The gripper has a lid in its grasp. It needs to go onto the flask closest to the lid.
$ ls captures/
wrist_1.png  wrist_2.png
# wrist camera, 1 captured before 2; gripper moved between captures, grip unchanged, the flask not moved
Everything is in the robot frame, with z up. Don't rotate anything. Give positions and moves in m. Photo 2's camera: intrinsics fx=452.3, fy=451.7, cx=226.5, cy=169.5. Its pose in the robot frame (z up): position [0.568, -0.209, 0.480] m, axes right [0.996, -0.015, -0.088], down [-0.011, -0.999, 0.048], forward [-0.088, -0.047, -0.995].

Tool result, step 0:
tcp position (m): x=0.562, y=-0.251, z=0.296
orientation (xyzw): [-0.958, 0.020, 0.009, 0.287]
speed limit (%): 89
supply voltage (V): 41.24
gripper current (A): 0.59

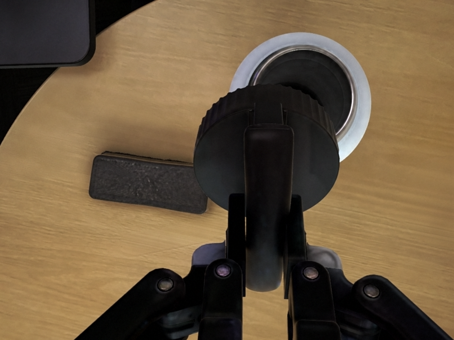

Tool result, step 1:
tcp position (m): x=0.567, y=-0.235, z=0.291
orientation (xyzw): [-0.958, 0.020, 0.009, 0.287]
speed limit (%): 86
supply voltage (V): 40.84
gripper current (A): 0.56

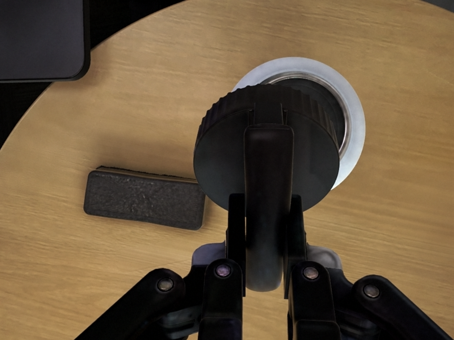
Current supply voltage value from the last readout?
40.84 V
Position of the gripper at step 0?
x=0.562, y=-0.251, z=0.296
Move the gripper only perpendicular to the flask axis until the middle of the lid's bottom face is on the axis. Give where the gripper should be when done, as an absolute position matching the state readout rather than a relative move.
x=0.583, y=-0.226, z=0.291
